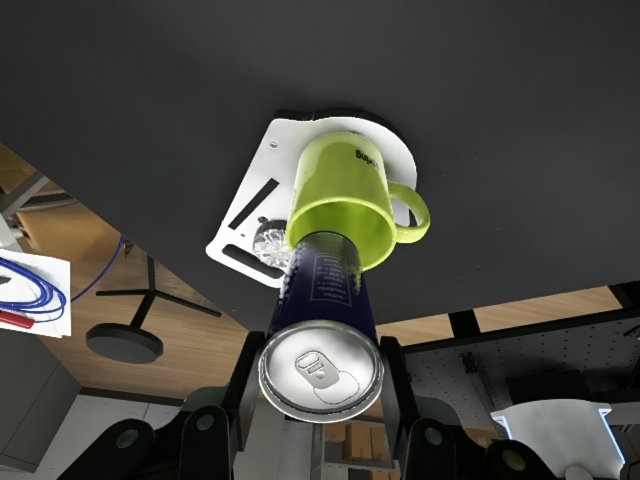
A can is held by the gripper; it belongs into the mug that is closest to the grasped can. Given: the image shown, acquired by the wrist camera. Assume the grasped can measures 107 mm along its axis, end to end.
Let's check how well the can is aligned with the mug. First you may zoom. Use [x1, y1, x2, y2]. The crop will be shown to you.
[160, 100, 500, 440]
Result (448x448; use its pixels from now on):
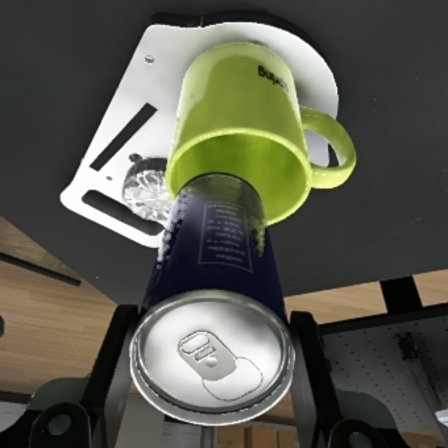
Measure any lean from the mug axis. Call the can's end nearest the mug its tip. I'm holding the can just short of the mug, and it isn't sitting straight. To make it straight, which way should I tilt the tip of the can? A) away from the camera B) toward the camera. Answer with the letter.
B
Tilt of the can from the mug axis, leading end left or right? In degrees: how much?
left, 0.9 degrees
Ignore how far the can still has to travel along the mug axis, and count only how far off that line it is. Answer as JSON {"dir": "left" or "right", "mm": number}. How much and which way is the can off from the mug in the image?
{"dir": "left", "mm": 11.0}
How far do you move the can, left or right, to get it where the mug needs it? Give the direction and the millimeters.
11.0 mm right
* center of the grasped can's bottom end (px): [217, 213]
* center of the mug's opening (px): [237, 186]
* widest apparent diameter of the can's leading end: 91 px
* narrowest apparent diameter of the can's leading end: 82 px
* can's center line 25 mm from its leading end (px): [216, 235]
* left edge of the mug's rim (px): [170, 185]
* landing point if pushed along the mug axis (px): [218, 185]
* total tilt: 25.8 degrees
